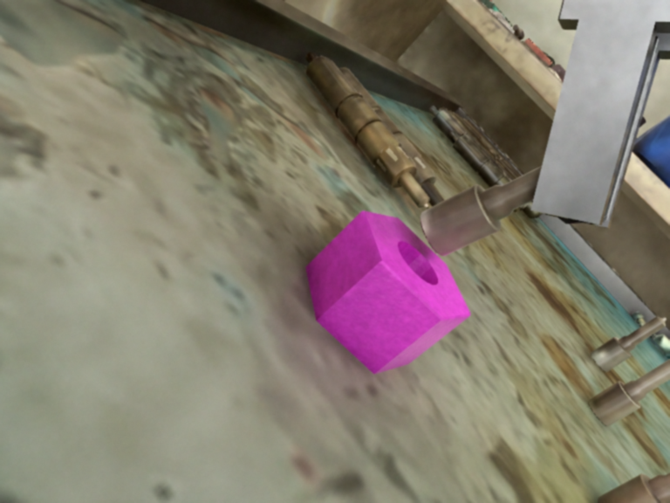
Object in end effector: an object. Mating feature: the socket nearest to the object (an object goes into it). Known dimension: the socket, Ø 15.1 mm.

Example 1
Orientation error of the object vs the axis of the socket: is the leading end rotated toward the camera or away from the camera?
away
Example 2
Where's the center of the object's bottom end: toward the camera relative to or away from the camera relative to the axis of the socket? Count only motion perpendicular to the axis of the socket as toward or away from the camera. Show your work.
Leading end at (432, 234), socket at (418, 262)
Gap along the axis ≈ 5.7 mm
Pushed straight in, it lands at (418, 247)
Its miss has a component of 10.6 px away from the camera
Scale that way ≈ 1.09 px/mm
Offset = 10.6 / 1.09 = 9.7 mm
So: away
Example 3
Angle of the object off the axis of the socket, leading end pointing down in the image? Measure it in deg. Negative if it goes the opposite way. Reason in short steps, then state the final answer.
Leading end at (432, 234)
30 mm back along its center line: (534, 184)
If it were straight, that would be at (517, 158)
The difference has a component of 31.3 px down in the image
At about 3.93 px/mm, that's 31.3 / 3.93 = 8.0 mm
Its rear end leans asin(8.0 / 30) = 15° that way, so its leading end points up in the image
So: -15
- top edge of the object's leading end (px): (421, 212)
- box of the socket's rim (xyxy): [397, 241, 437, 285]
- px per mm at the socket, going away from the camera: 1.2
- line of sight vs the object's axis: 71°
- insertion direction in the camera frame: [-0.66, 0.64, 0.40]
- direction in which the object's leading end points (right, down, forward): [-0.77, 0.40, 0.49]
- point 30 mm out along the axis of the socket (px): (505, 185)
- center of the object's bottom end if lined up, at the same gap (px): (433, 248)
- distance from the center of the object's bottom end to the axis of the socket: 10.3 mm
